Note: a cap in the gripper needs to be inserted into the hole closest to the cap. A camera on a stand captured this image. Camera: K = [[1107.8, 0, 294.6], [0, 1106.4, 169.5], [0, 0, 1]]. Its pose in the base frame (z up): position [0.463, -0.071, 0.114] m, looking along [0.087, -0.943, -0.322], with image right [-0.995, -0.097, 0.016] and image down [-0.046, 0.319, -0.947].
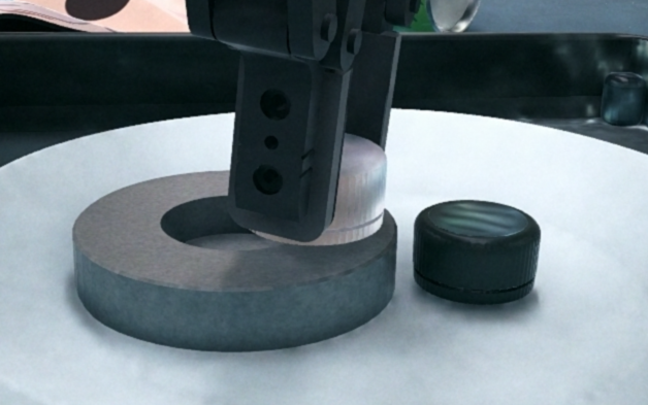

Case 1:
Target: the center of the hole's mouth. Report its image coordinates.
(236, 221)

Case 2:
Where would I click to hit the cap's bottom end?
(312, 219)

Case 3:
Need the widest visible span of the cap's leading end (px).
140

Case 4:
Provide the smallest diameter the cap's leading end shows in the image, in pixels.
51

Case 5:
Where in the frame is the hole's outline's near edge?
(233, 250)

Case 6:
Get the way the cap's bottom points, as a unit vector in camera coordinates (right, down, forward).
[-0.01, 0.95, 0.32]

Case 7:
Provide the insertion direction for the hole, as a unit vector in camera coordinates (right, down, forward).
[-0.02, 0.95, 0.32]

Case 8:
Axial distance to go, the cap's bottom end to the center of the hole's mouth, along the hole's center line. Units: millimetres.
3 mm

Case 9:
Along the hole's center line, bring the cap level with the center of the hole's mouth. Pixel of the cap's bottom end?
(312, 231)

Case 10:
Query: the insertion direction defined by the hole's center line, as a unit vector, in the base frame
[0.00, 0.00, -1.00]

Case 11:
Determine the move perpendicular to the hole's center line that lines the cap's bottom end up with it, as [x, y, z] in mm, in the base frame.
[18.3, -3.9, 0.0]

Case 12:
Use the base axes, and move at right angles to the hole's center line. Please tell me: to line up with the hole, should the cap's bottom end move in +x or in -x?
+x

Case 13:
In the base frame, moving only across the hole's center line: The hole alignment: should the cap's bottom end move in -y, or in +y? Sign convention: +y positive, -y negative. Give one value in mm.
-4

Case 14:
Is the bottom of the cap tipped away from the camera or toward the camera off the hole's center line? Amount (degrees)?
0 degrees

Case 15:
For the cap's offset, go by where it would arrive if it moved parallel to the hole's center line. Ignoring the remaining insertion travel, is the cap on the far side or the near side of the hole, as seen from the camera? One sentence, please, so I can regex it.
It is on the near side.

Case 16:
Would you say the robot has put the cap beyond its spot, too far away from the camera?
No

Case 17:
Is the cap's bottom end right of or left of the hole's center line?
right

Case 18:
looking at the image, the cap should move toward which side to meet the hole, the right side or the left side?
the left side
